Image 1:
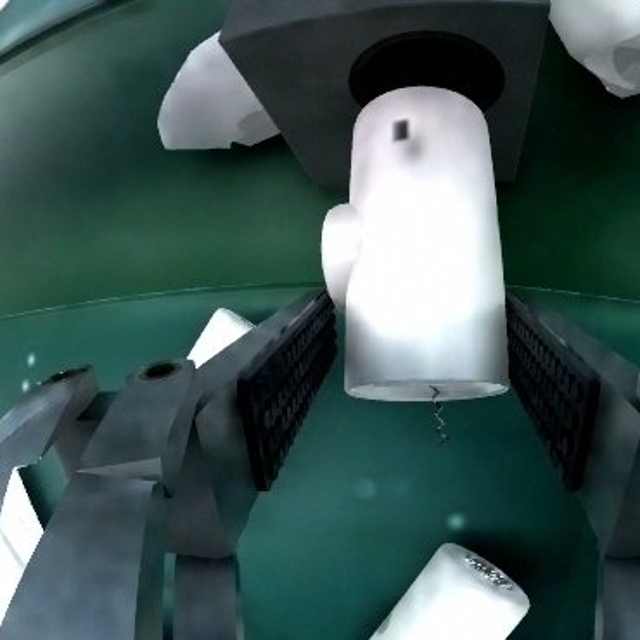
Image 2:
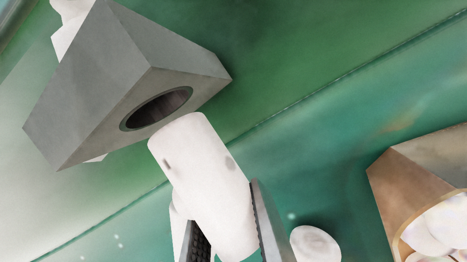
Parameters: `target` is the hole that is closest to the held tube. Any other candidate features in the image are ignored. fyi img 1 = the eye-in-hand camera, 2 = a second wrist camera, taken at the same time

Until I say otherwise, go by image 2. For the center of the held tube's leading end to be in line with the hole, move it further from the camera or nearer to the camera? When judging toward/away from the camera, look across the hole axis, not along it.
Nearer
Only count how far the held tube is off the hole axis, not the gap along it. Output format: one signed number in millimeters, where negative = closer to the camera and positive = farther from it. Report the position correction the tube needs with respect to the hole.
-7.0
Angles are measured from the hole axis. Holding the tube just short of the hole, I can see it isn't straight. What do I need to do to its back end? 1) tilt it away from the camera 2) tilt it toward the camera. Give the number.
1
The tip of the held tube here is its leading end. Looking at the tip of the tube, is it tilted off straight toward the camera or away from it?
Away
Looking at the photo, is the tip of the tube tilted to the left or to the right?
To the right.
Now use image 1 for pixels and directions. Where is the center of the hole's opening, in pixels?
(426, 84)
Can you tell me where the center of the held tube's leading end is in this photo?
(420, 126)
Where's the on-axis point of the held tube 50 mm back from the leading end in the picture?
(424, 252)
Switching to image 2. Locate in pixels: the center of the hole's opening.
(160, 109)
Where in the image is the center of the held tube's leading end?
(175, 127)
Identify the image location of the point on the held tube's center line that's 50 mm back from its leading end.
(213, 184)
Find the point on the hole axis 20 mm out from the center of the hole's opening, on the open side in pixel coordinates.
(177, 133)
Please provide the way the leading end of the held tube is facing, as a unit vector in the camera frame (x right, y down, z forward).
[-0.56, -0.83, 0.03]
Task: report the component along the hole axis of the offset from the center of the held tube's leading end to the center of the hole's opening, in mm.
14.8 mm
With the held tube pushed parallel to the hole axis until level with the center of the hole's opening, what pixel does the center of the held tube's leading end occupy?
(164, 110)
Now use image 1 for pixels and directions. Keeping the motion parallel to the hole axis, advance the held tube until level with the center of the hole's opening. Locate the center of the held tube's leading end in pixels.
(419, 96)
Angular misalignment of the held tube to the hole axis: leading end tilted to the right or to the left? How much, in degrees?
Left, 1°
